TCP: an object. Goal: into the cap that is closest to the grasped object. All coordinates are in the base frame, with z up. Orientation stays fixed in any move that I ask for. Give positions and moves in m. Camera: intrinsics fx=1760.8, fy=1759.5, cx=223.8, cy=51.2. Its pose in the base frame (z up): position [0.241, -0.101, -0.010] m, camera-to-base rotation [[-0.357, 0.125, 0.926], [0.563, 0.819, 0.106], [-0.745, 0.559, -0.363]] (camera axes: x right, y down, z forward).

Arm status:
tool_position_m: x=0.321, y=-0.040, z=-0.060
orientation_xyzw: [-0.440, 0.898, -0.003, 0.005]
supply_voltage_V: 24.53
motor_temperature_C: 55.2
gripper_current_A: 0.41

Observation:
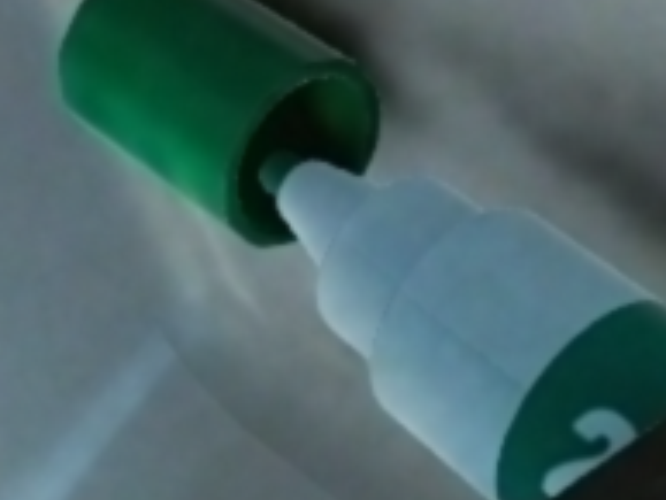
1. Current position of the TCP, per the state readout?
x=0.321, y=-0.040, z=-0.060

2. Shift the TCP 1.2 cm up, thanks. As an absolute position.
x=0.321, y=-0.040, z=-0.048

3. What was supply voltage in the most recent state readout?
24.53 V
